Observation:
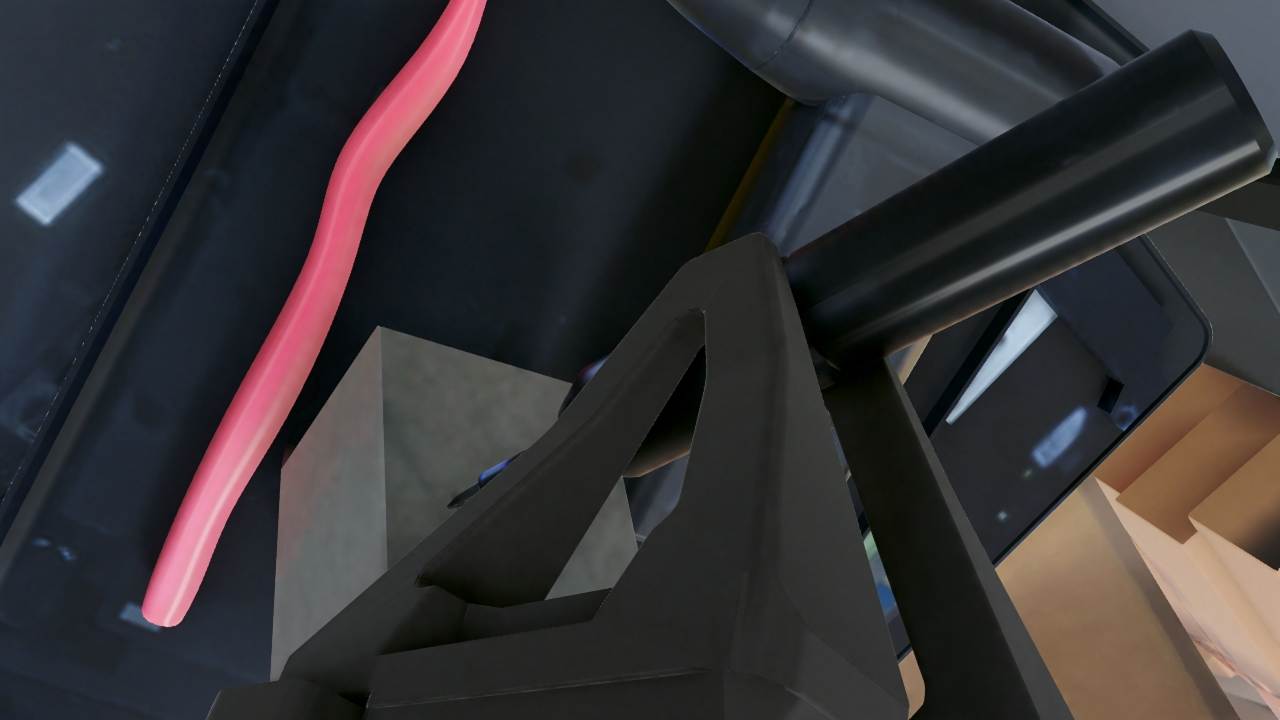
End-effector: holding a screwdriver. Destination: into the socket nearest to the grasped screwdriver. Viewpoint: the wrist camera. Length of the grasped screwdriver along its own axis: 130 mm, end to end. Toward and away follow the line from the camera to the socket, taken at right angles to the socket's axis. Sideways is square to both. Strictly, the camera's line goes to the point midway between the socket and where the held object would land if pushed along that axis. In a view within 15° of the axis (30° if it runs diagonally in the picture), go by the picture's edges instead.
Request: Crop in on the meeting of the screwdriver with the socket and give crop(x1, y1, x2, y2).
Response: crop(360, 420, 500, 560)
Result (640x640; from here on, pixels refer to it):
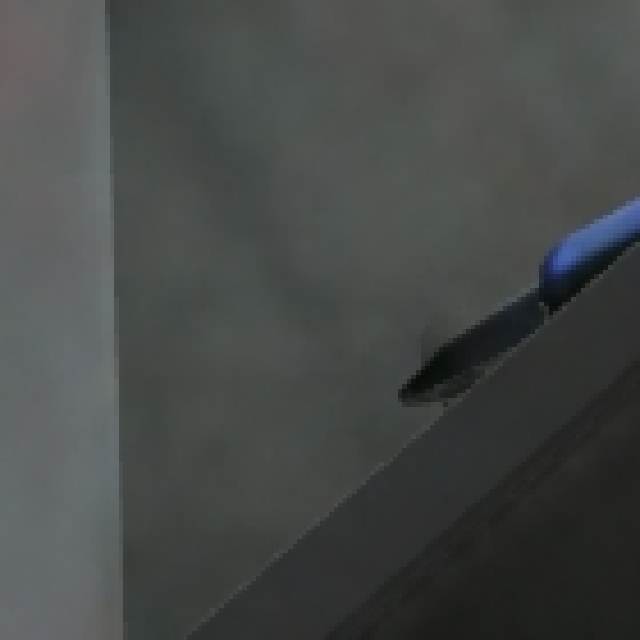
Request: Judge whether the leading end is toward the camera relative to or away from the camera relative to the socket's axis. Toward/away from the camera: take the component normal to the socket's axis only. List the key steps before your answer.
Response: Leading end at [406, 397], socket at [488, 369]
Gap along the axis ≈ 1.5 mm
Pushed straight in, it lands at [388, 419]
Its miss has a component of 102.3 px toward the camera
Scale that way ≈ 19.23 px/mm
Offset = 102.3 / 19.23 = 5.3 mm
Answer: Toward
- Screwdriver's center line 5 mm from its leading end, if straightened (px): [469, 325]
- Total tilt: 16 deg
